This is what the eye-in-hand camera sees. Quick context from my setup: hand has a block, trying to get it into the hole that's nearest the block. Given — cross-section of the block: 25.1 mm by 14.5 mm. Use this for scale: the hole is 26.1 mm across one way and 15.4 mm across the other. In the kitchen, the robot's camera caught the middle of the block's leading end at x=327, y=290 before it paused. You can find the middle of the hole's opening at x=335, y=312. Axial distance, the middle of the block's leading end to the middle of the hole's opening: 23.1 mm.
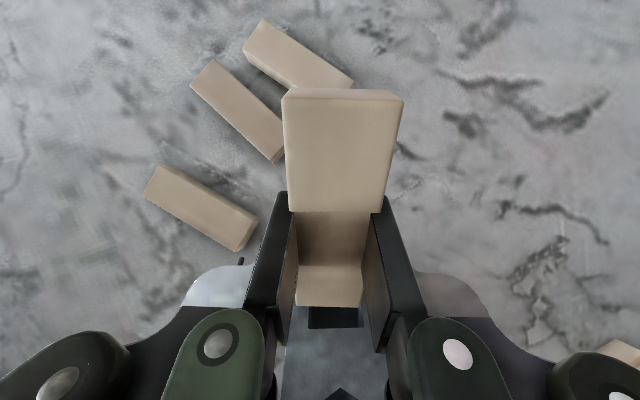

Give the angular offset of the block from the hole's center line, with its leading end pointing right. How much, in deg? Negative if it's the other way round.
-4
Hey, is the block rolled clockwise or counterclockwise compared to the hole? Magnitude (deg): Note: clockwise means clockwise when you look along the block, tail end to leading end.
clockwise, 1 deg
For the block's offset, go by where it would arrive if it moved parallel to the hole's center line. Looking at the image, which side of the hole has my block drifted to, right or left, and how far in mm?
Left, 3.1 mm
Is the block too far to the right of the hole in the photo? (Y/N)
N
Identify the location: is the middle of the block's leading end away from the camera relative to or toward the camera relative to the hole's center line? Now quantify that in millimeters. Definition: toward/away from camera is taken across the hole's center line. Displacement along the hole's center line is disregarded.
toward, 5.1 mm
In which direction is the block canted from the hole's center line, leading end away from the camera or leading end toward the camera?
away
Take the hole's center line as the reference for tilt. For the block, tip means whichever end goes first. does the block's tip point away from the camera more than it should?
yes
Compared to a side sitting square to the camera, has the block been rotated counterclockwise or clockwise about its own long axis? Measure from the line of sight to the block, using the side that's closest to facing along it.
counterclockwise
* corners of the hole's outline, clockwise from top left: x=309, y=299, x=359, y=297, x=364, y=327, x=307, y=329
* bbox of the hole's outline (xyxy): [307, 297, 364, 329]
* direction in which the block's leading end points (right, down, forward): [-0.02, 0.82, 0.57]
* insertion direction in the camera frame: [0.05, 0.86, 0.51]
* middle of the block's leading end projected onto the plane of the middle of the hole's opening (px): x=329, y=322
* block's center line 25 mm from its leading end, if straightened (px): x=325, y=245
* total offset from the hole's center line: 6.0 mm
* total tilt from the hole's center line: 5 deg
